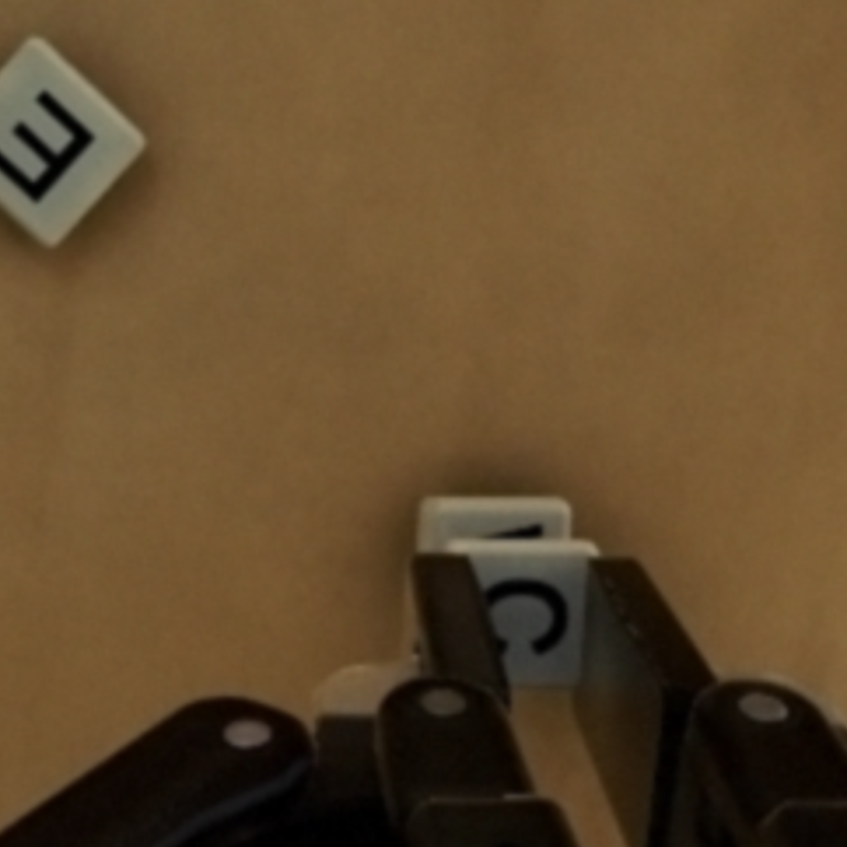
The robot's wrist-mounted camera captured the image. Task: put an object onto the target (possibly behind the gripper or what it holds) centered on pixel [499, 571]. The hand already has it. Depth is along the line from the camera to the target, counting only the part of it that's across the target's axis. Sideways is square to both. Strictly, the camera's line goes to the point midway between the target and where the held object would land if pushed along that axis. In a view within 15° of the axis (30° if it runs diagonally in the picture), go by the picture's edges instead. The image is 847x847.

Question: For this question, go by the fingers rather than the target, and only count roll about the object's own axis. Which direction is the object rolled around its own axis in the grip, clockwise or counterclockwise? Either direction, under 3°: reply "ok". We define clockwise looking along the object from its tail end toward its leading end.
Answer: ok

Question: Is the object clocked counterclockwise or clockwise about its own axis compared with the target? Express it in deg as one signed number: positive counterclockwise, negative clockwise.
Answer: 0

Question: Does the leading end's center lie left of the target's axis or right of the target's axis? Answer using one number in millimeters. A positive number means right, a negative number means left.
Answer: 0
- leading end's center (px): x=515, y=608
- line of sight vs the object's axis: 23°
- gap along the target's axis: 12 mm
